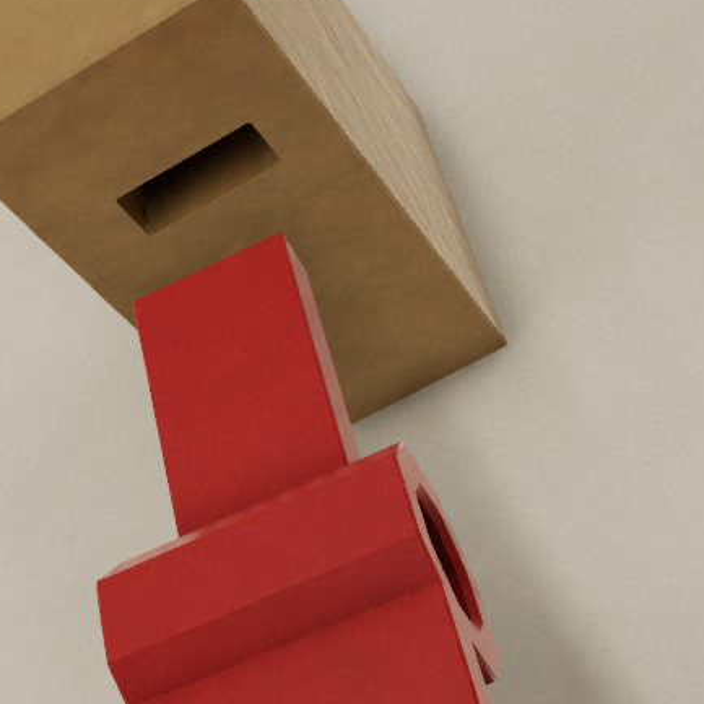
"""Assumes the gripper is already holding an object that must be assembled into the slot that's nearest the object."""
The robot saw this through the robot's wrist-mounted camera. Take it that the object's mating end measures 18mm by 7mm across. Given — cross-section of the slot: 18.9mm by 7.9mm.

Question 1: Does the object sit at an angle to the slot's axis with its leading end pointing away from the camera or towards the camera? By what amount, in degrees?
away, 4°
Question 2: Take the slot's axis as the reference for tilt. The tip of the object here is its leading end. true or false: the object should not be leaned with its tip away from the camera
true
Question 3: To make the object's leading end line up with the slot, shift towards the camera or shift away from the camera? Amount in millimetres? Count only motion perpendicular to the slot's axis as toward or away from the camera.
away, 7 mm
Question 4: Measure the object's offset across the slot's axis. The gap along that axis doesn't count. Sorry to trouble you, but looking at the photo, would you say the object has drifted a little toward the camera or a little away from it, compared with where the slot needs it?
toward
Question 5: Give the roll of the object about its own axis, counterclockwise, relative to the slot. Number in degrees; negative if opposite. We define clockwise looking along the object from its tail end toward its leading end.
-6
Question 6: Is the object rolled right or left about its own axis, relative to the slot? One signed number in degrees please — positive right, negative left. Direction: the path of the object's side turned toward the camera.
6
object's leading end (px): (219, 285)
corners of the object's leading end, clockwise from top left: (131, 300), (281, 229), (306, 271), (159, 338)
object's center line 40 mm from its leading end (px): (288, 572)
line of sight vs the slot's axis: 44°
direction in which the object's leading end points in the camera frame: [-0.16, -0.74, 0.65]
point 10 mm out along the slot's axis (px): (213, 239)
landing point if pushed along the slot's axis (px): (181, 139)
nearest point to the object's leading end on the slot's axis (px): (235, 324)
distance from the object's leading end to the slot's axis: 7 mm
